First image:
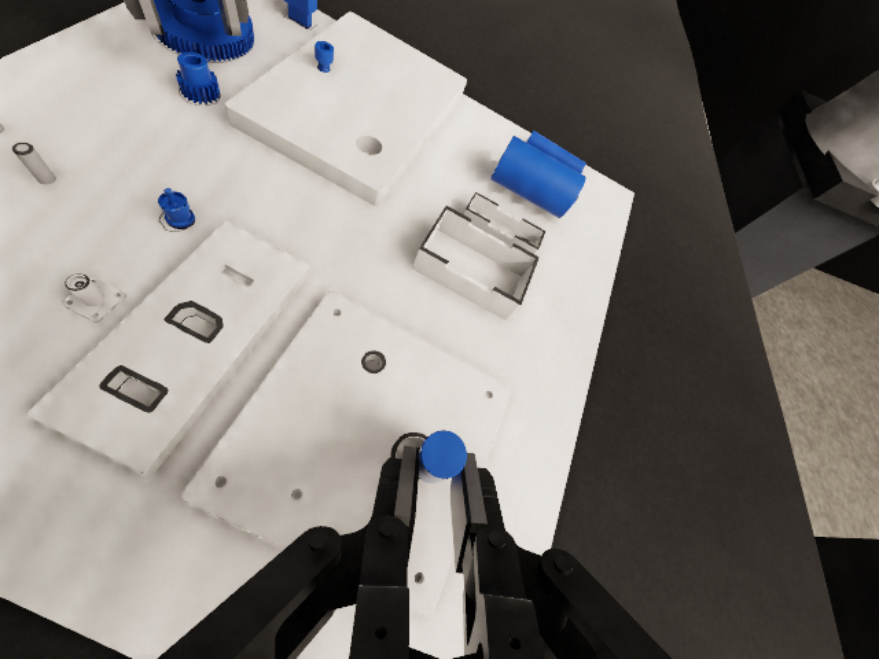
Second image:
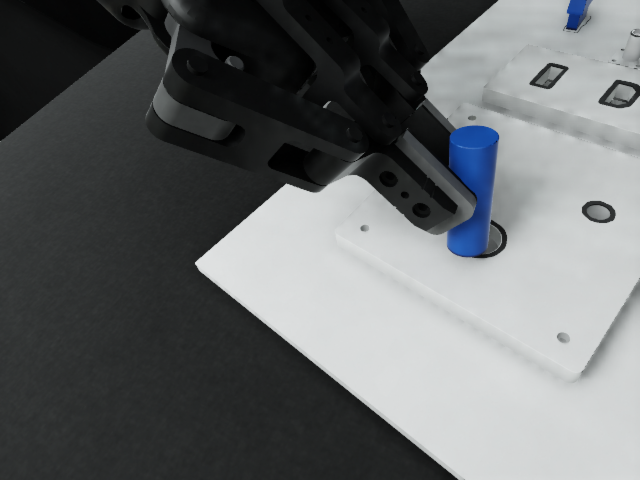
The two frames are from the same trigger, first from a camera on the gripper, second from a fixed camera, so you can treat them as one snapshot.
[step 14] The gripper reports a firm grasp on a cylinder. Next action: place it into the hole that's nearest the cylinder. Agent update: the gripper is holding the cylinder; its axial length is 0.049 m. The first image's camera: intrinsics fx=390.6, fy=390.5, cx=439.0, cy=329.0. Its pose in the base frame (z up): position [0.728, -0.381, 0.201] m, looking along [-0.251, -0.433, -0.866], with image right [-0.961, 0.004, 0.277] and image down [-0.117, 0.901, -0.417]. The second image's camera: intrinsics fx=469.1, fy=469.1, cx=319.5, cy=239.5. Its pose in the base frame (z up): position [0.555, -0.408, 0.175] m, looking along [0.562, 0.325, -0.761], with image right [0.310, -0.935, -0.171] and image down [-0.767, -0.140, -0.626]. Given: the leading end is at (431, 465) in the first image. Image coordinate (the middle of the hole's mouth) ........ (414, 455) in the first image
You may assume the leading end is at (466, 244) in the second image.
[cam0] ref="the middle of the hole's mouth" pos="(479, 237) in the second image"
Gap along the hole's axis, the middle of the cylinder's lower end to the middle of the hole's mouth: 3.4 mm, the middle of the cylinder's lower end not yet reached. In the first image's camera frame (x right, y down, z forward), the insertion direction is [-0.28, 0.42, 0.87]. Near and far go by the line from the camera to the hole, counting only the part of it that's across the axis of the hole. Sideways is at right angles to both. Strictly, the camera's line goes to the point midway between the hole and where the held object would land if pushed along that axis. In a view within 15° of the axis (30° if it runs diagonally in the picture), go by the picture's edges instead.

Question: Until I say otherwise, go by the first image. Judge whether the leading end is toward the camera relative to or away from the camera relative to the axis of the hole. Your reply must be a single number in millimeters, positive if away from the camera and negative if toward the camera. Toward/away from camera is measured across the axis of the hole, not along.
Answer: 5

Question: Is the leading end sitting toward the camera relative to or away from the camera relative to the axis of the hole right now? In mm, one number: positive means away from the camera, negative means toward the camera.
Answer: 5

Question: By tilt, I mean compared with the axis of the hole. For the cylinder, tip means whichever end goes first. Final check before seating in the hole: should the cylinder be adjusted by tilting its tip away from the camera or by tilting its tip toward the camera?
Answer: It should be adjusted by tilting its tip 10° toward the camera.

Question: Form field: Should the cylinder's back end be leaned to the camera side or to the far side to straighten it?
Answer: The back end should be leaned 10° to the far side.

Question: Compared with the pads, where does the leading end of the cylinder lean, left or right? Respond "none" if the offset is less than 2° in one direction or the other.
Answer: none
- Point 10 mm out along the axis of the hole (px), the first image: (419, 452)
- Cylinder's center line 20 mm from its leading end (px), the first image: (436, 461)
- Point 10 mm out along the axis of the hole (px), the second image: (482, 221)
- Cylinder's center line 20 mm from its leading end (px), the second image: (469, 205)
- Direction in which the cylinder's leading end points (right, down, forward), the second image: [0.15, 0.76, 0.64]
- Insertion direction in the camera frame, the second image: [0.17, 0.63, 0.76]
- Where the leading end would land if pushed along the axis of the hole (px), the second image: (466, 250)
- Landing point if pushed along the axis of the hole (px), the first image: (430, 465)
